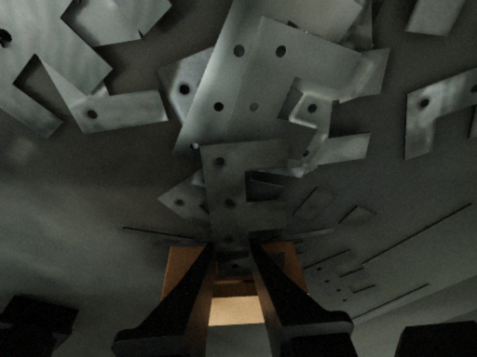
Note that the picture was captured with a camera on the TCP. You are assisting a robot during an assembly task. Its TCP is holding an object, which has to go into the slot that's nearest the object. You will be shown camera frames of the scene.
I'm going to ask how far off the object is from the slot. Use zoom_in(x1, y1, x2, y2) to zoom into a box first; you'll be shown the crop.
zoom_in(140, 70, 360, 290)
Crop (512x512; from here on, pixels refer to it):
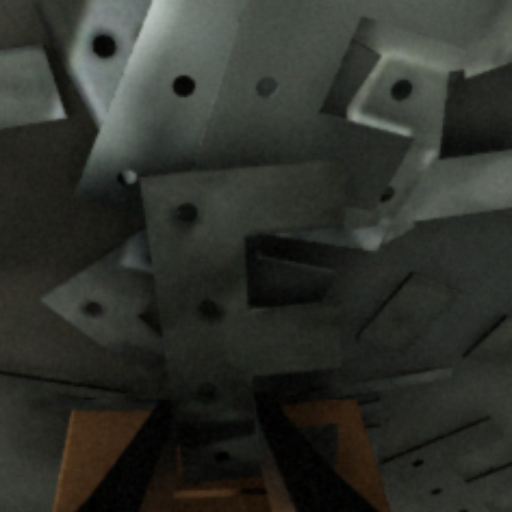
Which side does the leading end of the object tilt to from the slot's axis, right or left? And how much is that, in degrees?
right, 7°
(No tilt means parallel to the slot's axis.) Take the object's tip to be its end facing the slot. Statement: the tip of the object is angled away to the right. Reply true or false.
true
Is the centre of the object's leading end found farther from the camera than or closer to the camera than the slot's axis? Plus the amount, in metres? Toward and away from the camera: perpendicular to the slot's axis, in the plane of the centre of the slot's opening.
farther, 0.0026 m
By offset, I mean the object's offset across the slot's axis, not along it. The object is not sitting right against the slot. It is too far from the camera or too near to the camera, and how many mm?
Too far from the camera, by 2.6 mm.
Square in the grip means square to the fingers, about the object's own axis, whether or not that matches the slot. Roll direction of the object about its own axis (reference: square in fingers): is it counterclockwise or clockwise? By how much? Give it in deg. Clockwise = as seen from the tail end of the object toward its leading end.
counterclockwise, 1°
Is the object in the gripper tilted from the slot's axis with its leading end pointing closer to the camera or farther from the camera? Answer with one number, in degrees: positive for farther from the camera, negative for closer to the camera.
-9
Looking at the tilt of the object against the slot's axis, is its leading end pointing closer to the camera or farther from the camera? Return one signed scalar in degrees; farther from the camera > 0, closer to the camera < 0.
-9
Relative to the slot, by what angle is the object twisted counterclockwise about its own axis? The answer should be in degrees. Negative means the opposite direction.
1
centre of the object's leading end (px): [260, 474]
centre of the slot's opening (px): [250, 491]
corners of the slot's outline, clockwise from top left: [172, 491], [325, 485], [326, 491], [172, 498]
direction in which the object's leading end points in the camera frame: [0.07, 0.89, 0.45]
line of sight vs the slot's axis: 30°
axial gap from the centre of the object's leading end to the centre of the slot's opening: 0.0064 m
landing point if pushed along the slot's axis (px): [259, 485]
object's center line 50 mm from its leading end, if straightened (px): [274, 368]
